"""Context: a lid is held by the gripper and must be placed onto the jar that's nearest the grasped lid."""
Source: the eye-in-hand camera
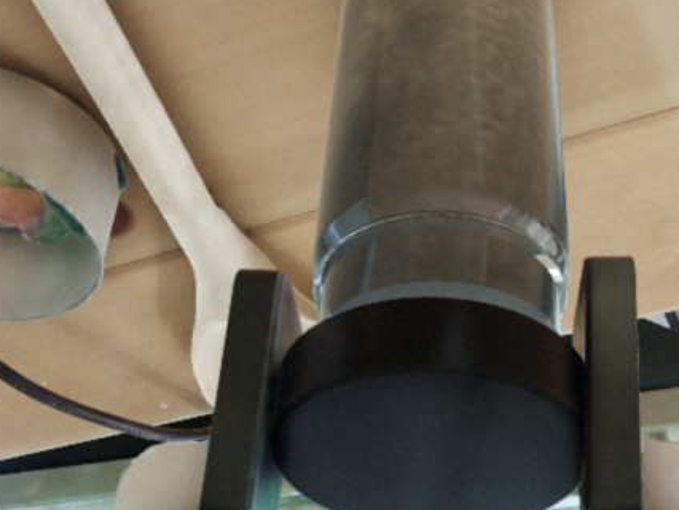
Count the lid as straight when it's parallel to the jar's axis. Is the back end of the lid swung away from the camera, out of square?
No
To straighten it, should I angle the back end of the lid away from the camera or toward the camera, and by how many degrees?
Away from the camera, 3 degrees
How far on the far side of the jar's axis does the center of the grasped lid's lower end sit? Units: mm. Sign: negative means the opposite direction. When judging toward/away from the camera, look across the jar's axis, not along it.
-2.4
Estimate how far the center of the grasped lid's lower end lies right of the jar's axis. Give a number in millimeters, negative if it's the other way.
-0.5
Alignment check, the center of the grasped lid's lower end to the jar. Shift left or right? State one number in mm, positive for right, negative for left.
0.5
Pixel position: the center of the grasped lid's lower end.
(434, 391)
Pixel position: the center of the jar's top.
(439, 352)
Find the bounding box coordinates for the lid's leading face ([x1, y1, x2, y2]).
[277, 295, 590, 467]
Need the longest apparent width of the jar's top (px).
245 px
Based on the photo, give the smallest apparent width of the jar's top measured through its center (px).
129 px
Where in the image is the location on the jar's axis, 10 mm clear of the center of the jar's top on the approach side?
(437, 413)
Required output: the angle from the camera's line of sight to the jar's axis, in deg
58 degrees
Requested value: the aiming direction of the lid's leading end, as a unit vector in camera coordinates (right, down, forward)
[0.01, -0.76, 0.65]
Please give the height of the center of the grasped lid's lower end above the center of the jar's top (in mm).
7.8 mm
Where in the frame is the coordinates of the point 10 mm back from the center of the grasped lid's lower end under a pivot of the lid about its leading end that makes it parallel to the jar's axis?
(432, 457)
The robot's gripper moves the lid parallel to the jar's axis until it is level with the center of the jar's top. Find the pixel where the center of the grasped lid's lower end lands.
(435, 343)
